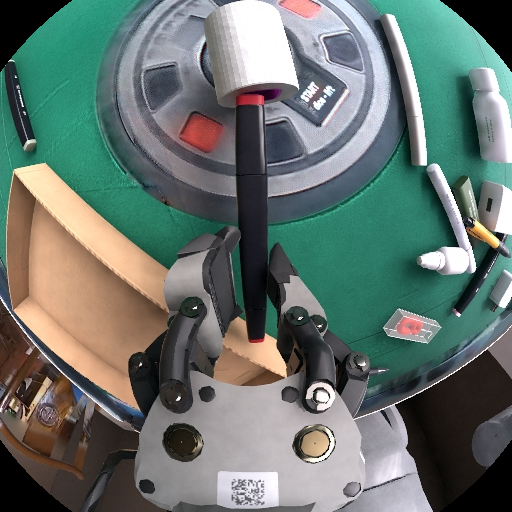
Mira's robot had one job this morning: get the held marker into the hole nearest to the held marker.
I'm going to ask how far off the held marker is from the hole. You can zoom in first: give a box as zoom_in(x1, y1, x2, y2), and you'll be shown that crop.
zoom_in(180, 60, 330, 210)
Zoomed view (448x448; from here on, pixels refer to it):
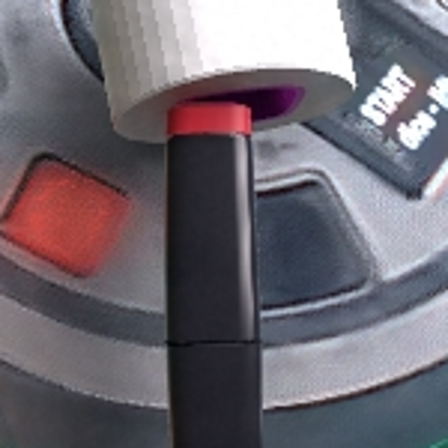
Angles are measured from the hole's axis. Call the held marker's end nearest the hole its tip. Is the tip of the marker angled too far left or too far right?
Too far right
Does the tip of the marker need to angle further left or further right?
Further left
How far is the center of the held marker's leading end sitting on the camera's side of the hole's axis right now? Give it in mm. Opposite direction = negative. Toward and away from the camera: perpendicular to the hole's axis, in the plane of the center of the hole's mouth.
6.9
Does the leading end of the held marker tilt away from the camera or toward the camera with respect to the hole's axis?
Toward
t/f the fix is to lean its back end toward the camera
true
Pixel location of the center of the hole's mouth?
[235, 109]
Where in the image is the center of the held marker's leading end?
[206, 108]
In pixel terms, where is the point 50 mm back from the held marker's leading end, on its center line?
[214, 413]
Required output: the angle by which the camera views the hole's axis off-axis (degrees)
74°
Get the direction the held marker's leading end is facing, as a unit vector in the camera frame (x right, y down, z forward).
[-0.02, -0.86, -0.51]
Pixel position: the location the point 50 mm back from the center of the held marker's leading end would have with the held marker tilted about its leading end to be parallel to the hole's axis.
[263, 415]
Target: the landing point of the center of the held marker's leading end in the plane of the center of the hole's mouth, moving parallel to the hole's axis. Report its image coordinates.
[205, 102]
